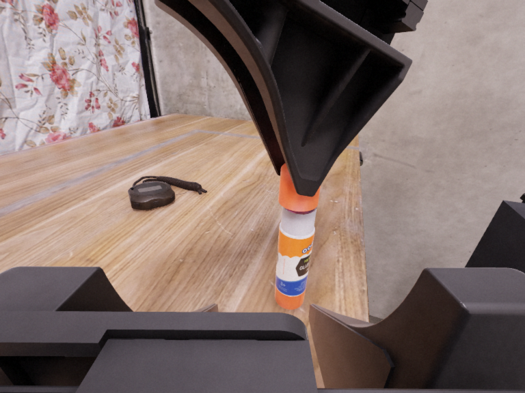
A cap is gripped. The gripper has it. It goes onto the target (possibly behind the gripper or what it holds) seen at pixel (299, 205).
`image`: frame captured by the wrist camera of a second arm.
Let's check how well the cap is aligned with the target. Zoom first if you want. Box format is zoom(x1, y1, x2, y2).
zoom(250, 150, 350, 250)
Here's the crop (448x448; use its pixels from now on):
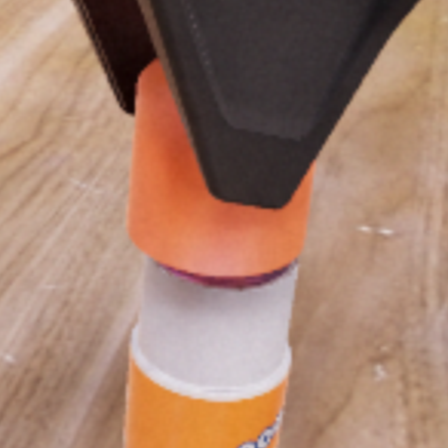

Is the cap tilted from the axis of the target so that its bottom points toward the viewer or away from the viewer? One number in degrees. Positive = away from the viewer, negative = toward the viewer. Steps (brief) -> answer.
If it were straight, the cap would be seen about 61° from end-on
It's seen about 60° from end-on
Its back end leans 61 - 60 = 1° toward the viewer, so its bottom points away from the viewer
Answer: 1

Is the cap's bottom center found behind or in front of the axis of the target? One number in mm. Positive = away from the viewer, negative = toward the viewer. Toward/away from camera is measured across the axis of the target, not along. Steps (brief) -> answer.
Bottom at (214, 229), target at (221, 248)
Gap along the axis ≈ 6.6 mm
Pushed straight on, it lands at (210, 266)
Its miss has a component of 18.9 px toward the viewer
Scale that way ≈ 3.2 px/mm
Offset = 18.9 / 3.2 = 5.9 mm
Answer: -5.9

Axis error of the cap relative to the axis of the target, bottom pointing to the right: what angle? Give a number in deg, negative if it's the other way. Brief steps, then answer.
Bottom at (214, 229)
10 mm back along its center line: (221, 171)
If it were straight, that would be at (221, 171)
The difference has a component of 0.1 px to the right
At about 6.82 px/mm, that's 0.1 / 6.82 = 0.0 mm
Its back end leans asin(0.0 / 10) = 0° that way
Answer: 0

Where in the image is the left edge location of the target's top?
(144, 239)

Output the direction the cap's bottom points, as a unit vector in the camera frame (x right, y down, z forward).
[-0.03, 0.87, 0.49]
